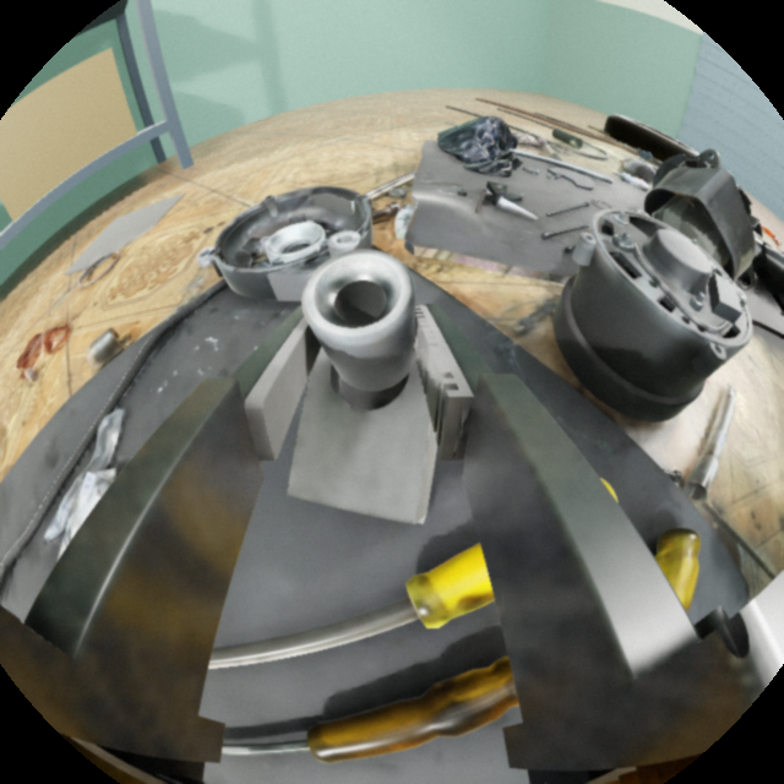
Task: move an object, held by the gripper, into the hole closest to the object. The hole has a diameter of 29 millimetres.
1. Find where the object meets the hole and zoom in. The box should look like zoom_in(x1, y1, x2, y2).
zoom_in(290, 270, 470, 450)
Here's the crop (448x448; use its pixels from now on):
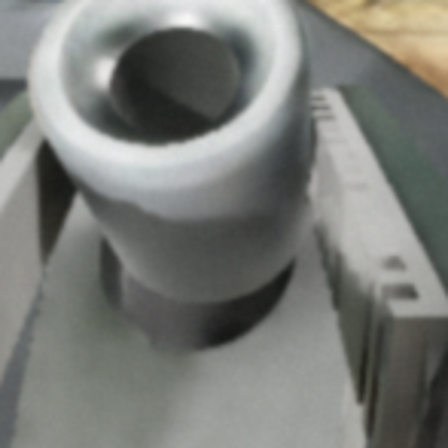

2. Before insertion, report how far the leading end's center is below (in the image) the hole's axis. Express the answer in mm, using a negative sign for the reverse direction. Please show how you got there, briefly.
Leading end at [207, 204], hole at [194, 249]
Gap along the axis ≈ 9.0 mm
Pushed straight in, it lands at [225, 226]
Its miss has a component of 19.8 px toward the top of the picture
Scale that way ≈ 6.74 px/mm
Offset = 19.8 / 6.74 = 2.9 mm
Answer: -2.9

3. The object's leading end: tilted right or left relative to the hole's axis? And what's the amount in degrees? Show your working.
Leading end at [207, 204]
30 mm back along its center line: [172, 76]
If it were straight, that would be at [122, 95]
The difference has a component of 48.3 px right
At about 9.73 px/mm, that's 48.3 / 9.73 = 5.0 mm
Its rear end leans asin(5.0 / 30) = 10° that way, so its leading end points left
Answer: 10° left

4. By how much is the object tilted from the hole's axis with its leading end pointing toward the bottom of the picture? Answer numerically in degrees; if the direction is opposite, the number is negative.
3

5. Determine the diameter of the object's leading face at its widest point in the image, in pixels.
206

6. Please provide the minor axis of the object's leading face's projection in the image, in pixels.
185

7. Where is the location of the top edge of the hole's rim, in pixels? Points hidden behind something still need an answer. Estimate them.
[197, 155]

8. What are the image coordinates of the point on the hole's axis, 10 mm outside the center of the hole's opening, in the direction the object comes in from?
[172, 225]

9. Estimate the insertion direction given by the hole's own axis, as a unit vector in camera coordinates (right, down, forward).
[0.23, 0.24, 0.94]

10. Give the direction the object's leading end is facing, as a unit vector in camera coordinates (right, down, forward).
[0.06, 0.30, 0.95]
